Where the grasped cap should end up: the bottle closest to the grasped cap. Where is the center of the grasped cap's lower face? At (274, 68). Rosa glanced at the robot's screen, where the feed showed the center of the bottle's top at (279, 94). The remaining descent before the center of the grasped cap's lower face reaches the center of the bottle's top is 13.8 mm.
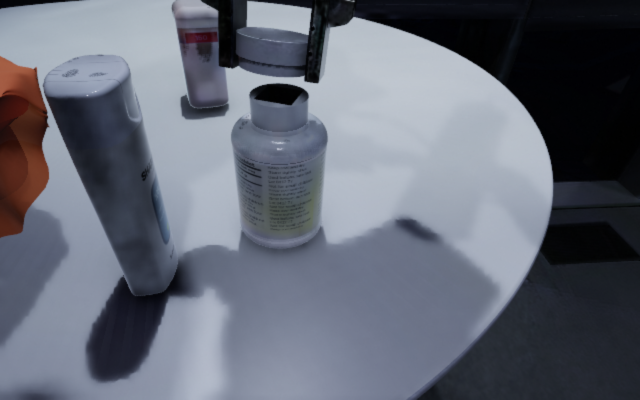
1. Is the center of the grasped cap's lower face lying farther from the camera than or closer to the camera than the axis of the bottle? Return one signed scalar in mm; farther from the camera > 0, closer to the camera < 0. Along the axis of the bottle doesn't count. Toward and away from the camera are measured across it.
2.0
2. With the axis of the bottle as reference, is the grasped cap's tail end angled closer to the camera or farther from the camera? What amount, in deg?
7° farther
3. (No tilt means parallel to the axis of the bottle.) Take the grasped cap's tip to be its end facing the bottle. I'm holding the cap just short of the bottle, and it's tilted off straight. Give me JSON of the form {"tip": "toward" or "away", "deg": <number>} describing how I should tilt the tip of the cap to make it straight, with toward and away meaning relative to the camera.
{"tip": "away", "deg": 7}
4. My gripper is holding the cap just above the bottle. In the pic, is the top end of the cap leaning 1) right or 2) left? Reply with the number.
1
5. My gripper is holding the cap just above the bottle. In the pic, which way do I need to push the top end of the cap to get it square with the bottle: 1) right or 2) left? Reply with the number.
2
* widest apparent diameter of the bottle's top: 60 px
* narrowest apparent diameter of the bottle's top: 24 px
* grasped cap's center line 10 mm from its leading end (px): (275, 47)
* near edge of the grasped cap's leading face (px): (274, 76)
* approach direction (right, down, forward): [-0.05, 0.78, 0.63]
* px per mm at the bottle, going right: 1.8
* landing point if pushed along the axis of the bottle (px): (274, 93)
